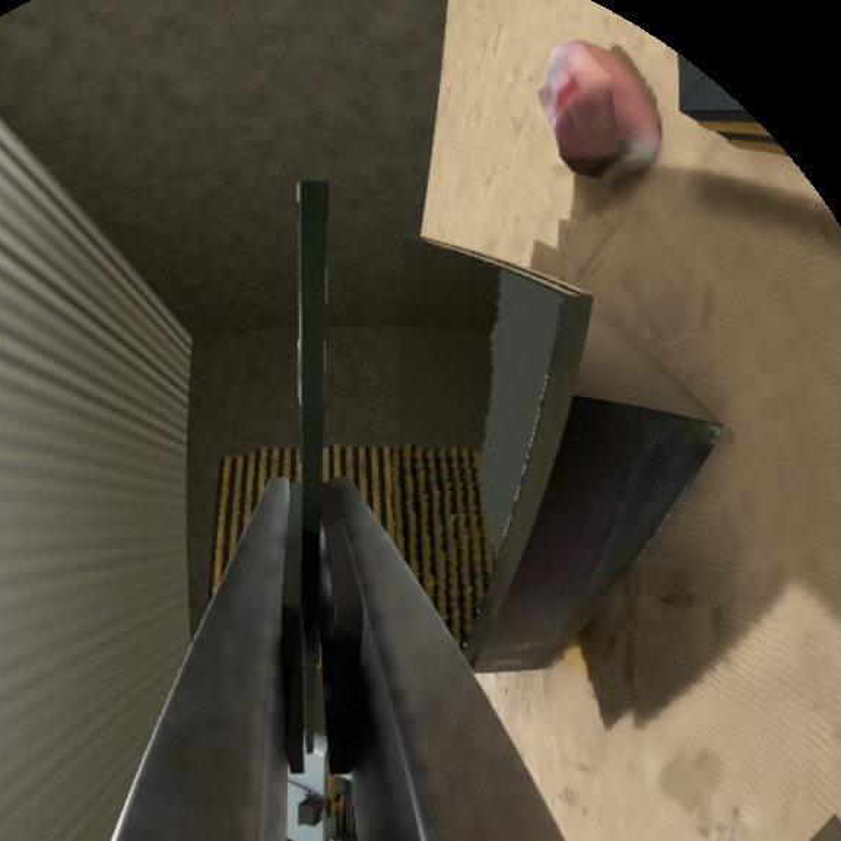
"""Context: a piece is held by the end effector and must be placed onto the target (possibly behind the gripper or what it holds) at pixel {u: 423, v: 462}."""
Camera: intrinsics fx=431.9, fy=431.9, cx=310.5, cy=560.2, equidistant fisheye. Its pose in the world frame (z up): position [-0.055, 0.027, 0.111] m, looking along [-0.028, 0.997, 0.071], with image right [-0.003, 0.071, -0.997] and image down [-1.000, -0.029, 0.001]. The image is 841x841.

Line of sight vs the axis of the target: 79 deg
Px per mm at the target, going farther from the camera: 0.5
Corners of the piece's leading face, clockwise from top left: [305, 196], [328, 179], [313, 754], [305, 482]
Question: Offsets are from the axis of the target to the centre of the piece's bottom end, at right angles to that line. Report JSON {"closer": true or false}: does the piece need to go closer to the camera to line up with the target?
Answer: {"closer": false}
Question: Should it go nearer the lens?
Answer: No
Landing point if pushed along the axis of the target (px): [432, 438]
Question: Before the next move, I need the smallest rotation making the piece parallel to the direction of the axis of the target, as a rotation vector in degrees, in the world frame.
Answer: [-5, 1, 0]
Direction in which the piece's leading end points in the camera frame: [1.00, -0.02, 0.02]
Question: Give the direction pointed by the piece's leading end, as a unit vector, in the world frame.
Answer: [0.01, 0.09, -1.00]
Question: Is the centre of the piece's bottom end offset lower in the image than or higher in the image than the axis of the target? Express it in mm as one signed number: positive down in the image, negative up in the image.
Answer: -9
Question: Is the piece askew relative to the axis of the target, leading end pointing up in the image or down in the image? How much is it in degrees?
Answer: Down, 1 deg
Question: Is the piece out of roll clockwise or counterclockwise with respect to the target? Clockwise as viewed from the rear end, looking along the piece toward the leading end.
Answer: Clockwise
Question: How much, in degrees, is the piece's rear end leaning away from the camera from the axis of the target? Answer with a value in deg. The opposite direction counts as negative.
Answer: -5
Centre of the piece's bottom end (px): [309, 438]
